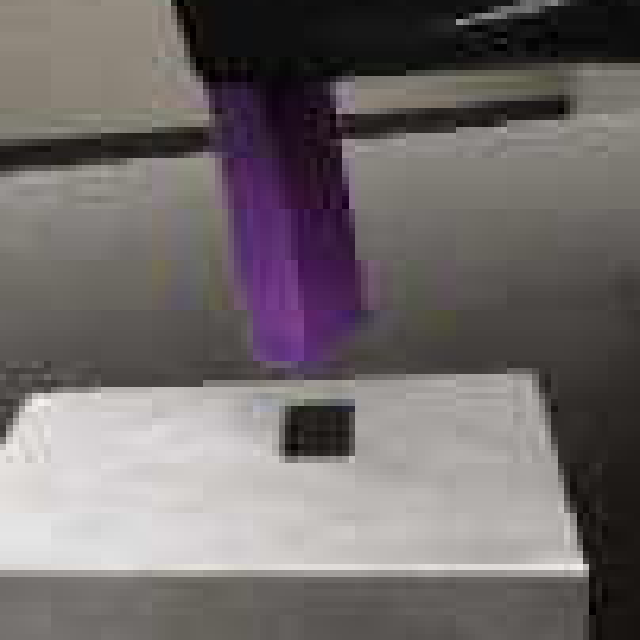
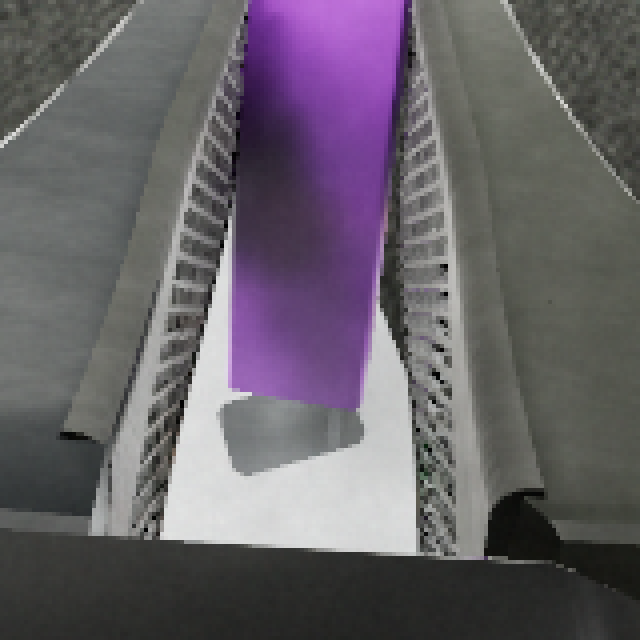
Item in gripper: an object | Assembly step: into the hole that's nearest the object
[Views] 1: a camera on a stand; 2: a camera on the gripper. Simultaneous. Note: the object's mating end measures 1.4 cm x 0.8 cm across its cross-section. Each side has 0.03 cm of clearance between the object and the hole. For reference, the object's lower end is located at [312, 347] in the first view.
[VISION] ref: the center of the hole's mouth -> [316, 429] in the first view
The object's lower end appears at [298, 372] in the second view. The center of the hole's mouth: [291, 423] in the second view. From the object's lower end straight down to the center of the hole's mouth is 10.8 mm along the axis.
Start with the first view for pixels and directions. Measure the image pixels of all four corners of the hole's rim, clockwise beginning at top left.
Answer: [284, 403], [354, 401], [352, 458], [275, 460]
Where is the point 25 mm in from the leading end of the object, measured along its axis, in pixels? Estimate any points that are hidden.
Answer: [277, 137]
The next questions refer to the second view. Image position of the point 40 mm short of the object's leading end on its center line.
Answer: [319, 96]
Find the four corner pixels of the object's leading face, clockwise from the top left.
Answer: [239, 328], [371, 350], [361, 417], [223, 394]
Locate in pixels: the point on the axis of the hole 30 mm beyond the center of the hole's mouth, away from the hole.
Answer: [304, 262]
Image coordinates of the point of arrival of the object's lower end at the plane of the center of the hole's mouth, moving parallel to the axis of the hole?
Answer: [294, 425]
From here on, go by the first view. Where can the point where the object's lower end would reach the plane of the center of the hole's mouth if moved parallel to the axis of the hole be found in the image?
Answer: [319, 428]
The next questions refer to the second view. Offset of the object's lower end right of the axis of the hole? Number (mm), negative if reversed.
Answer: 0
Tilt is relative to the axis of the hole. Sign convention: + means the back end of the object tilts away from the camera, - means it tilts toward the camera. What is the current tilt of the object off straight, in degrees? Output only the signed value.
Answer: +5
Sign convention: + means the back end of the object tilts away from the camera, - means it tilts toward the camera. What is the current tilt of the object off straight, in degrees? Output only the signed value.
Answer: +5
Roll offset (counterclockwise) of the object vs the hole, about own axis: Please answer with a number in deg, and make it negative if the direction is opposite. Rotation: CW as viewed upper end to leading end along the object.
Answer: -27
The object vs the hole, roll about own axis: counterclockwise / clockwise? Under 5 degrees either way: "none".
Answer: Clockwise
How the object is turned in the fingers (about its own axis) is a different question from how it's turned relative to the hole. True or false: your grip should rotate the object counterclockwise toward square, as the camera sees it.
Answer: True
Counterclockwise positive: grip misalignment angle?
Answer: -6°
